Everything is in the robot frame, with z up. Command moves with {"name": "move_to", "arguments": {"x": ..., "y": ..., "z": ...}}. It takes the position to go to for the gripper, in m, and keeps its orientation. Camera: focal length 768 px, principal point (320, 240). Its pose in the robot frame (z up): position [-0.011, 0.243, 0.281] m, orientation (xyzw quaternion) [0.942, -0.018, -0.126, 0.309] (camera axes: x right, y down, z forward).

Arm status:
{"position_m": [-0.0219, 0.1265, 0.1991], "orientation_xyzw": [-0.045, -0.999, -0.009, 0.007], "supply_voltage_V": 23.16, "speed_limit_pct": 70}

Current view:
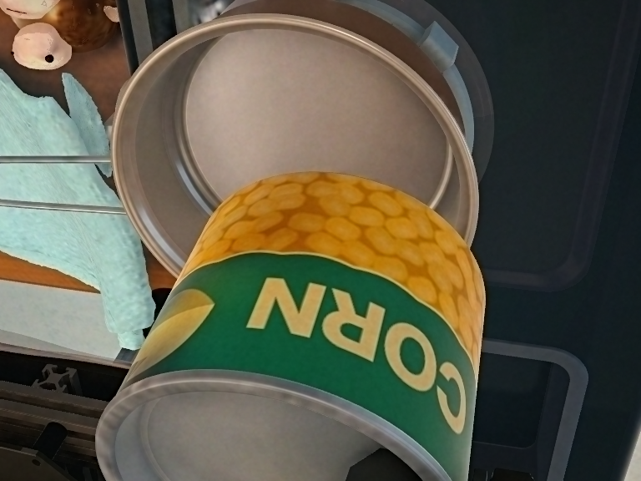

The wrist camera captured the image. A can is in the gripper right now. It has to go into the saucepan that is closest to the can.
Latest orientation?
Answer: [-0.045, -0.999, -0.009, 0.007]
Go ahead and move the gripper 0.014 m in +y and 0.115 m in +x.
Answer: {"name": "move_to", "arguments": {"x": 0.0931, "y": 0.1405, "z": 0.1991}}
